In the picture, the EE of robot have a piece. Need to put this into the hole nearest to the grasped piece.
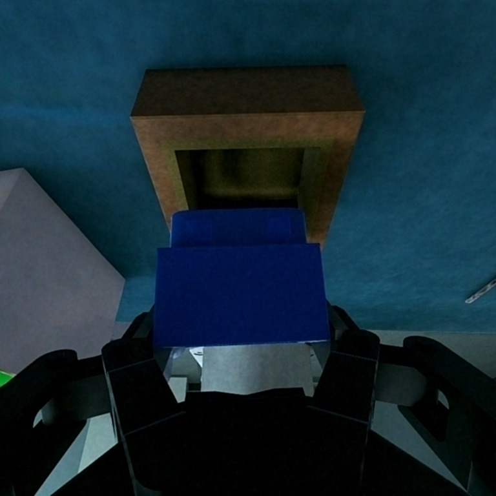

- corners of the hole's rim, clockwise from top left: (174, 150), (320, 146), (302, 236), (195, 238)
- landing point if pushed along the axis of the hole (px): (238, 199)
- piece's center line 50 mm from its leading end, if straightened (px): (238, 327)

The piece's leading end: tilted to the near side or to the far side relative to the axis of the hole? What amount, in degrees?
near side, 18 degrees

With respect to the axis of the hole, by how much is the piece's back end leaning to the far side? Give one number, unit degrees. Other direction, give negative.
18
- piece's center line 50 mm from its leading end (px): (241, 335)
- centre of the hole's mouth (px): (248, 200)
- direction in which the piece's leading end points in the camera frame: [-0.04, -0.95, 0.30]
